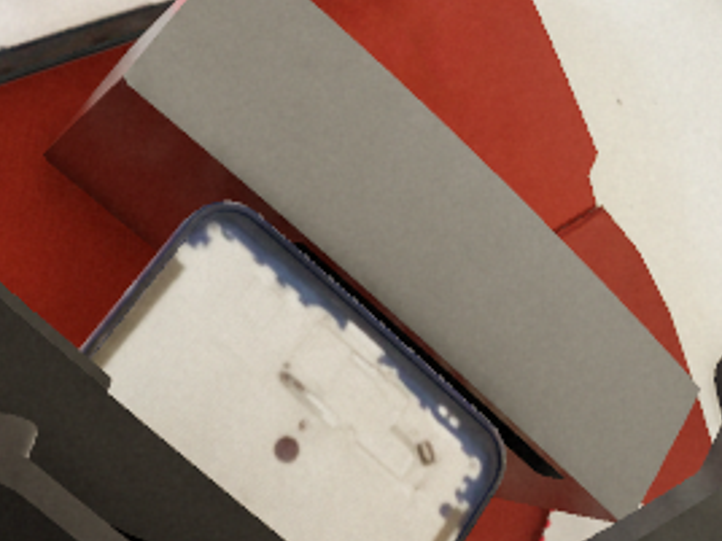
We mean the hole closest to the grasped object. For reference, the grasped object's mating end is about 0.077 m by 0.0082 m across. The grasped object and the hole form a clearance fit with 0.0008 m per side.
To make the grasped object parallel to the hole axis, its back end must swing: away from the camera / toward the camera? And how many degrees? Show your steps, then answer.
If it were straight, the grasped object would be seen about 72° from end-on
It's seen about 68° from end-on
Its back end leans 72 - 68 = 4° toward the camera, so its leading end points away from the camera
Answer: Away, 4 degrees
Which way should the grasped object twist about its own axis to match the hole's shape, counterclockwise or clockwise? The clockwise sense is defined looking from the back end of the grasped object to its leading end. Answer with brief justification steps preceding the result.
Across its leading end, its midline runs from (231, 199) to (497, 437)
Matched to the hole, that would run from (236, 196) to (490, 437)
So it's rolled about 4° counterclockwise
Answer: Clockwise
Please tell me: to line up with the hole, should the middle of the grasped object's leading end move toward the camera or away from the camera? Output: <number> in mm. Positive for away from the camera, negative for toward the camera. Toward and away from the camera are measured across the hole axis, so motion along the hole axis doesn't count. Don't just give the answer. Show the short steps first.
Leading end at (372, 323), hole at (432, 369)
Gap along the axis ≈ 4.7 mm
Pushed straight in, it lands at (385, 303)
Its miss has a component of 29.3 px toward the camera
Scale that way ≈ 1.63 px/mm
Offset = 29.3 / 1.63 = 18.0 mm
Answer: +18.0
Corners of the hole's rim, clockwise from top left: (280, 246), (301, 241), (566, 480), (539, 475)
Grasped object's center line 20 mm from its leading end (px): (311, 410)
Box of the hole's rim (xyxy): [280, 241, 566, 480]
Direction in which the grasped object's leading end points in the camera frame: [0.61, -0.74, 0.27]
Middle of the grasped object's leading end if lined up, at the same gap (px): (420, 388)
